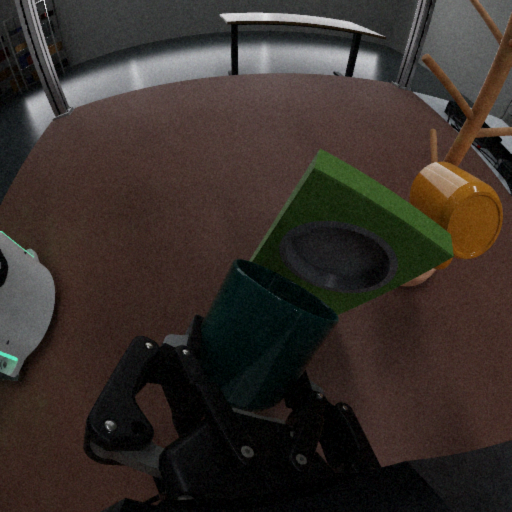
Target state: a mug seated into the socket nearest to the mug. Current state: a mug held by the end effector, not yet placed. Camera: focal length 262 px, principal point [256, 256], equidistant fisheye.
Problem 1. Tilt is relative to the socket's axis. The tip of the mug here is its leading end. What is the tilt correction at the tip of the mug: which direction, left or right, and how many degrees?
Left, 15°

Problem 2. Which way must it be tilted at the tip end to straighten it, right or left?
left

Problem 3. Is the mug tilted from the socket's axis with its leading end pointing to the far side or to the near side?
near side

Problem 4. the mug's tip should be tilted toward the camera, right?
no

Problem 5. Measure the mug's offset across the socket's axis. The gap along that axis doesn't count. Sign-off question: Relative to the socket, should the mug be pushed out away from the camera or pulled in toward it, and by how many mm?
Out away from the camera, 17.7 mm
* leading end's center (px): [287, 288]
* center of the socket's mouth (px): [337, 263]
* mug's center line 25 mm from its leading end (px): [267, 322]
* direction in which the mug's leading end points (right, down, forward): [0.48, -0.87, -0.12]
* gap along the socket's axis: 37.5 mm
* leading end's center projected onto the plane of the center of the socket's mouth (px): [302, 239]
